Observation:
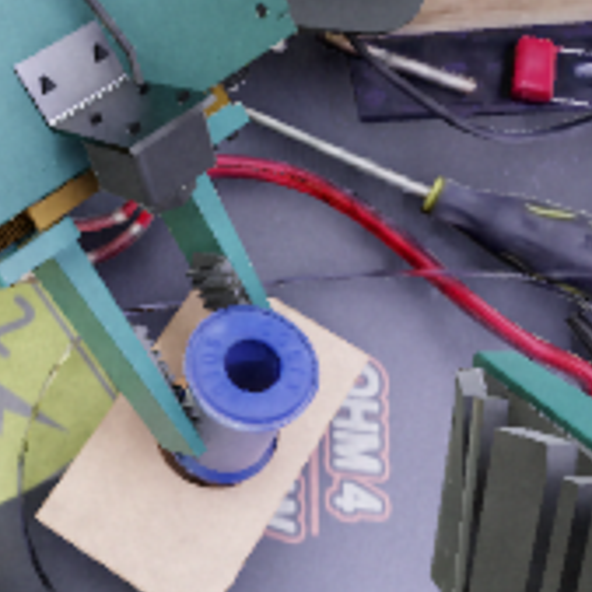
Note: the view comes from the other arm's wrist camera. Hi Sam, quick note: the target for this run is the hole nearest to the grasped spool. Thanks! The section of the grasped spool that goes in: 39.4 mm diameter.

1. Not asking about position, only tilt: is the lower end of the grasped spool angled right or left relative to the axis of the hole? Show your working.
Lower end at (221, 430)
50 mm back along its center line: (252, 370)
If it were straight, that would be at (237, 394)
The difference has a component of 15.8 px right
At about 3.43 px/mm, that's 15.8 / 3.43 = 4.6 mm
Its rear end leans asin(4.6 / 50) = 5° that way, so its lower end points left
Answer: Left
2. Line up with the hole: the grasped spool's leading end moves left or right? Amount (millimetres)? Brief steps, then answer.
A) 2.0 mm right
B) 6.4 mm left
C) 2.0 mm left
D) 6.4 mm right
Lower end at (221, 430), hole at (215, 427)
Gap along the axis ≈ 4.4 mm
Pushed straight in, it lands at (220, 432)
Its miss has a component of 5.5 px right
Scale that way ≈ 2.81 px/mm
Offset = 5.5 / 2.81 = 2.0 mm
Answer: C
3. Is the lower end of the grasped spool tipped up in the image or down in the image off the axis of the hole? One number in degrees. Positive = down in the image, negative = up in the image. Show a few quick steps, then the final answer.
Lower end at (221, 430)
50 mm back along its center line: (252, 370)
If it were straight, that would be at (237, 394)
The difference has a component of 25.3 px up in the image
At about 3.32 px/mm, that's 25.3 / 3.32 = 7.6 mm
Its rear end leans asin(7.6 / 50) = 9° that way, so its lower end points down in the image
Answer: 9
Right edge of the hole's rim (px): (276, 427)
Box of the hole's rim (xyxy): [154, 368, 276, 488]
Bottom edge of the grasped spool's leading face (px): (224, 484)
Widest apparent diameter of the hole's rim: 122 px
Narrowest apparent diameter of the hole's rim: 119 px
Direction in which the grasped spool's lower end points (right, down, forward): [-0.09, 0.41, 0.91]
